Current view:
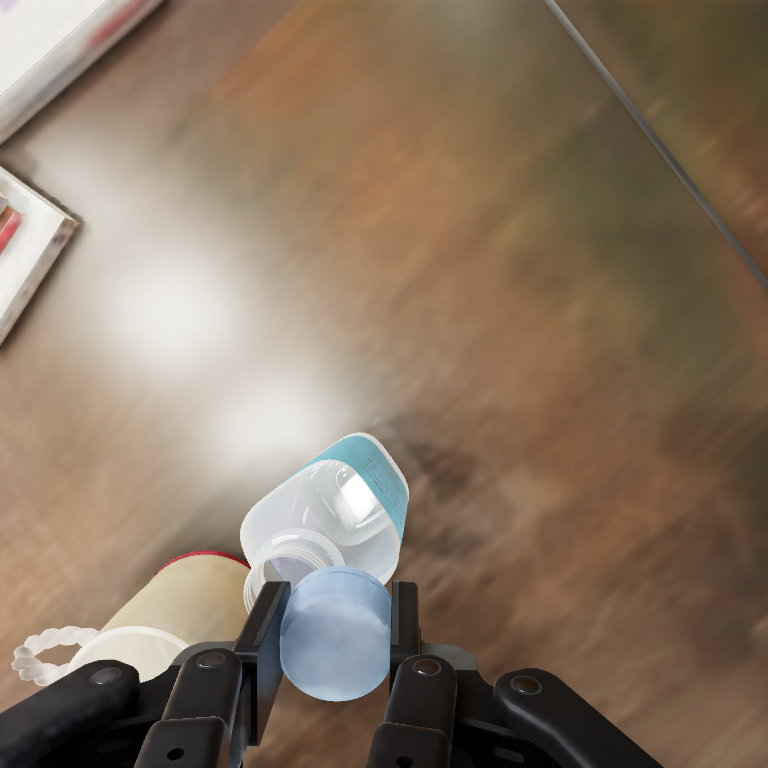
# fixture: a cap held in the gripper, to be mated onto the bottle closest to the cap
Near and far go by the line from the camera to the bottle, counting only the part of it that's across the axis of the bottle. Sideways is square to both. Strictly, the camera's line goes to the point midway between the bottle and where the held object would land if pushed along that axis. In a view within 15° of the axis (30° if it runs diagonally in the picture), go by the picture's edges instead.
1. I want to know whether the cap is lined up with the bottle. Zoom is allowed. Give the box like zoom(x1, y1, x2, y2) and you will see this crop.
zoom(160, 408, 520, 768)
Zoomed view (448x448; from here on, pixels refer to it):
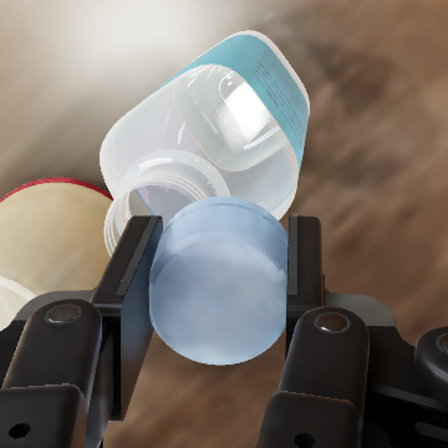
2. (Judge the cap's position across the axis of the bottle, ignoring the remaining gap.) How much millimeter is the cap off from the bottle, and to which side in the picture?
16.7 mm to the right
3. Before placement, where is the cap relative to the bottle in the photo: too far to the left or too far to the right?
It's too far to the right.
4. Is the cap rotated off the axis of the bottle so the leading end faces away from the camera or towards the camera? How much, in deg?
5 degrees towards
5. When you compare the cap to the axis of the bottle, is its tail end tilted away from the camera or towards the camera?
Away
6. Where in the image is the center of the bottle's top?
(156, 235)
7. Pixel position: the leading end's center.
(225, 258)
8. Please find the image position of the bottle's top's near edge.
(180, 187)
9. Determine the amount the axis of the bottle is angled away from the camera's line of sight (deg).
27
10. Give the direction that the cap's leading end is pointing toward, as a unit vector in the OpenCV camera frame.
[0.02, -0.17, 0.99]
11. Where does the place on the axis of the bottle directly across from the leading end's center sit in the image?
(144, 254)
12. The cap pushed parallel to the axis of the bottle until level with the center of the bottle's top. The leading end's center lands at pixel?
(232, 239)
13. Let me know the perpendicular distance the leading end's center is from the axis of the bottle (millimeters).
18.5
